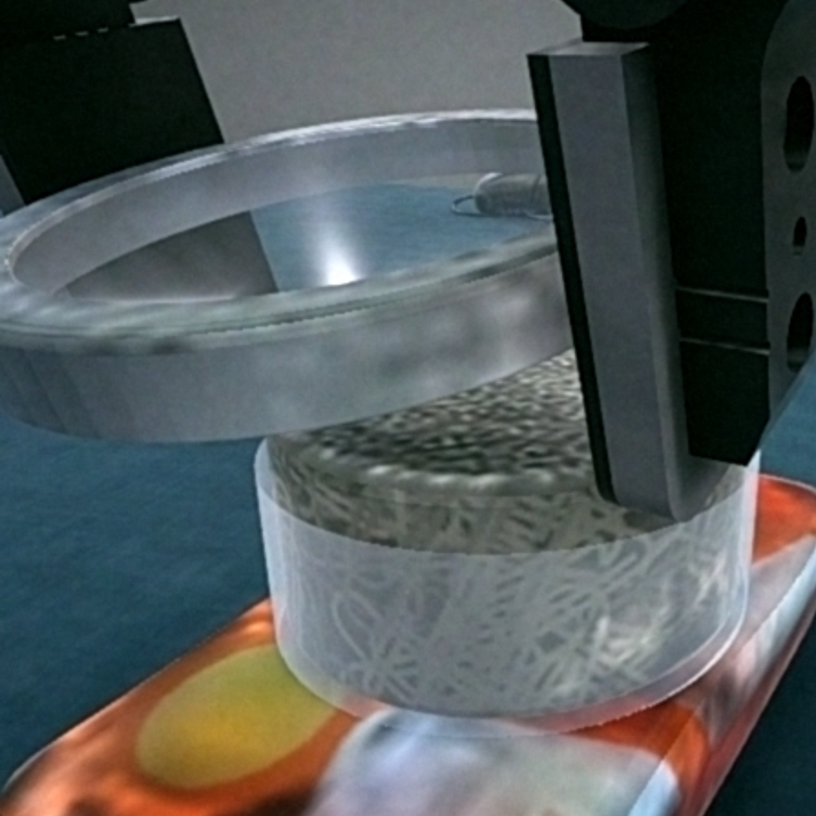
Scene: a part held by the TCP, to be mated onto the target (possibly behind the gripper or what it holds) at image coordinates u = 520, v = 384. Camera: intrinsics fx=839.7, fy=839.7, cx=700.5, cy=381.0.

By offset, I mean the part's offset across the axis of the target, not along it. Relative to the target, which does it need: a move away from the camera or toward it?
away
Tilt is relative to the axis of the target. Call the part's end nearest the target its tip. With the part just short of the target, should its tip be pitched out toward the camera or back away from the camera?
Out toward the camera
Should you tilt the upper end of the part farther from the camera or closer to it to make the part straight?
farther
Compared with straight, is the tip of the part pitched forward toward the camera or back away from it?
The tip is pitched back away from the camera.
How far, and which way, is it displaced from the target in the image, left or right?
15.1 mm left
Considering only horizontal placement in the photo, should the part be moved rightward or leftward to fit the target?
It should be moved rightward.
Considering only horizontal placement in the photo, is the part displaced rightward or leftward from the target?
It's displaced leftward.
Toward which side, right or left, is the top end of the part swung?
left
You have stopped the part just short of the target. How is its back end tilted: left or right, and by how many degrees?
Left, 9.4°
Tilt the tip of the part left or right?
Left
